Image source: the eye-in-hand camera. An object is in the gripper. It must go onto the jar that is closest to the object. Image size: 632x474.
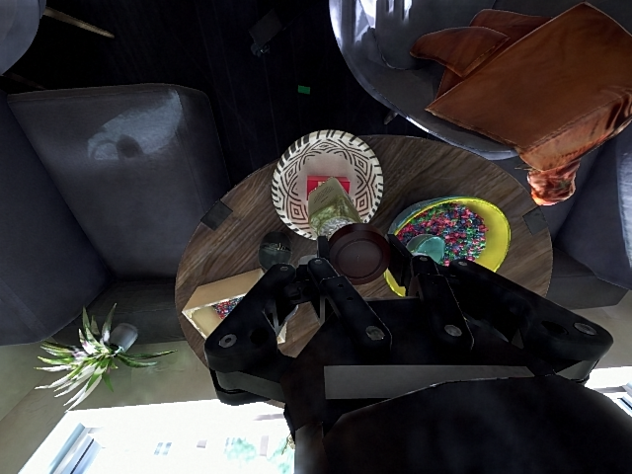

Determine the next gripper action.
Move the object 9 mm to the left and 2 mm further from the camera. Then guide it straight on.
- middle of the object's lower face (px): [355, 250]
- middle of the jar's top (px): [339, 236]
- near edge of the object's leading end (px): [348, 224]
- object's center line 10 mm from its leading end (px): [358, 258]
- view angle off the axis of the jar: 29°
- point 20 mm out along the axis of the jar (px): [342, 248]
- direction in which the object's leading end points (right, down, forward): [-0.03, -0.47, 0.88]
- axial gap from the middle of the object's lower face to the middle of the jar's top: 31 mm
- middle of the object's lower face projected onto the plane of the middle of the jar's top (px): [349, 231]
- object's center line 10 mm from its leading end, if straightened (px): [358, 258]
